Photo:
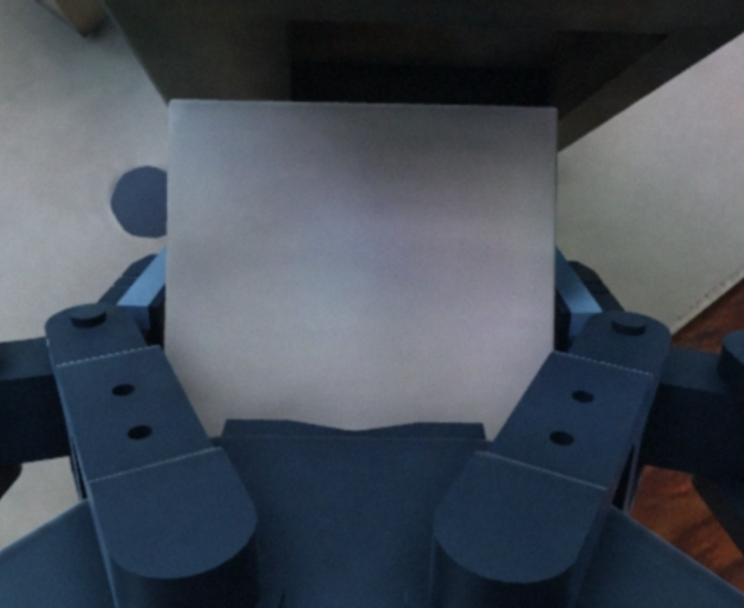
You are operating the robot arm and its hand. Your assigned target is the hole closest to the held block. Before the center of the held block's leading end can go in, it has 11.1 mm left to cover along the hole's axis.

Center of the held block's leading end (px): (365, 144)
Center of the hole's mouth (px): (446, 87)
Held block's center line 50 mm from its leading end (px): (360, 408)
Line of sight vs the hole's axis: 73 degrees
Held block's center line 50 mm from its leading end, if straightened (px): (365, 409)
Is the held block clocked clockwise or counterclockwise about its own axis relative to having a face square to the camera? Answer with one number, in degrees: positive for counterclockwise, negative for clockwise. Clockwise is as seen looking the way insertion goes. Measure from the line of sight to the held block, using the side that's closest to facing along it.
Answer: 1
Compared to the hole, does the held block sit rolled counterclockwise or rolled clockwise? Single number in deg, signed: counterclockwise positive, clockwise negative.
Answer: 5
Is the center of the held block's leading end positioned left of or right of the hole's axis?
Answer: Left
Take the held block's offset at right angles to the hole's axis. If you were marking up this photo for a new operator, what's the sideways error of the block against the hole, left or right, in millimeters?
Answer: Left, 15.3 mm
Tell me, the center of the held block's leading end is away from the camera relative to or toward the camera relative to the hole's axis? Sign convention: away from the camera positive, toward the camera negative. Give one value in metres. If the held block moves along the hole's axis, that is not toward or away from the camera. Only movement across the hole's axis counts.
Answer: -0.0013
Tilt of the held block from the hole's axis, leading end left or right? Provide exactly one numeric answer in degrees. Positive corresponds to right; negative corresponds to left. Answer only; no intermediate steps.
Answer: 1
